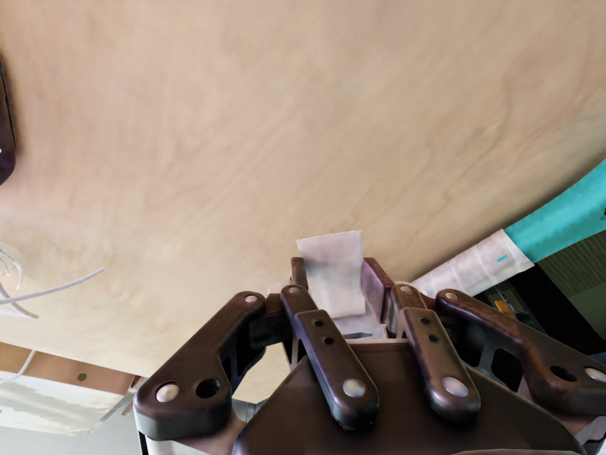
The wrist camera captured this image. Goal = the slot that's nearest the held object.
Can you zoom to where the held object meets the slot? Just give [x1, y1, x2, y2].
[220, 170, 400, 350]
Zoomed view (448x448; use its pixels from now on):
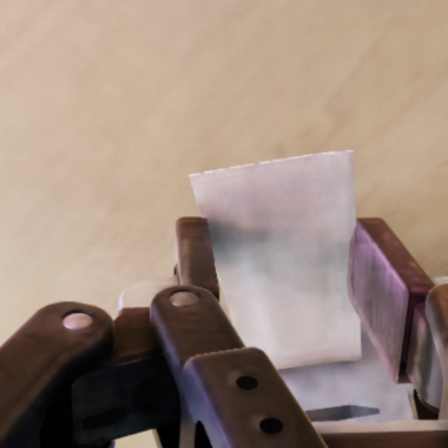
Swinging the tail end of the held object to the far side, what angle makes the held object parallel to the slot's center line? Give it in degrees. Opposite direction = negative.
+5
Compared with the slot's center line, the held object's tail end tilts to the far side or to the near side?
near side
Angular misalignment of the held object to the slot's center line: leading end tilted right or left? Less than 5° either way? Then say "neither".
neither
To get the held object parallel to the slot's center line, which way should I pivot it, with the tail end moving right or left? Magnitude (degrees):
1° left
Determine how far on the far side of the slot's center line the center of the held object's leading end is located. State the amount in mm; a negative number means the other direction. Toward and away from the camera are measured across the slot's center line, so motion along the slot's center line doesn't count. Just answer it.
+16
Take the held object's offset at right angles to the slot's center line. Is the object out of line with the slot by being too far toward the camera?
No
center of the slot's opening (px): [312, 417]
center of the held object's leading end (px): [304, 365]
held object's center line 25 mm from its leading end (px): [297, 325]
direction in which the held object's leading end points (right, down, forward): [0.18, 0.68, 0.71]
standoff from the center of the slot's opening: 1 mm
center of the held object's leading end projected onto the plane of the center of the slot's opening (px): [304, 367]
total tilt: 5°
